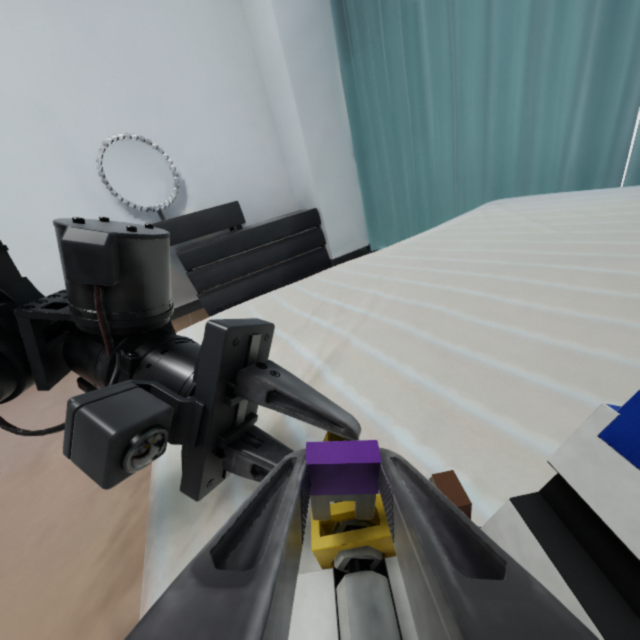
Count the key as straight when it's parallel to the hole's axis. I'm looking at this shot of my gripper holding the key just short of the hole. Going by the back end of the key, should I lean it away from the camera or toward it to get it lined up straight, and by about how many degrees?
Away from the camera, 5°
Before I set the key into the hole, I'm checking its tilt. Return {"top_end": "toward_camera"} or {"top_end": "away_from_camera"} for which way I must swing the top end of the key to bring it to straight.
{"top_end": "away_from_camera"}
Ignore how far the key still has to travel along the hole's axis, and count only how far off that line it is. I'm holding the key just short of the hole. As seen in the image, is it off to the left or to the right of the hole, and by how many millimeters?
To the left, 1.6 mm
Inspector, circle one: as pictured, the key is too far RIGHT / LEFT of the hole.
Left
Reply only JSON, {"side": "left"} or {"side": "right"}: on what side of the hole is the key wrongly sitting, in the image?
{"side": "left"}
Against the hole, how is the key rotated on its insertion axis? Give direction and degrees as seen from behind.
Clockwise 3°
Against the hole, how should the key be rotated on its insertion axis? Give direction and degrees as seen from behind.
Anticlockwise 3°
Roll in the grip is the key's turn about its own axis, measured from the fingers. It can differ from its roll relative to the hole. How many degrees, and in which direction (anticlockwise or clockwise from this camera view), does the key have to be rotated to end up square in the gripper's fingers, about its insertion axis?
2°, clockwise
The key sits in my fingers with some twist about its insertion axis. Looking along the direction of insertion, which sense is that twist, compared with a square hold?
Counterclockwise
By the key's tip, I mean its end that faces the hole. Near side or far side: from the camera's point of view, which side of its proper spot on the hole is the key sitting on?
Far side
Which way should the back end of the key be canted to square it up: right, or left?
It should be canted left.
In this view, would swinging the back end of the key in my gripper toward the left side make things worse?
No
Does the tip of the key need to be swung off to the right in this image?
Yes.
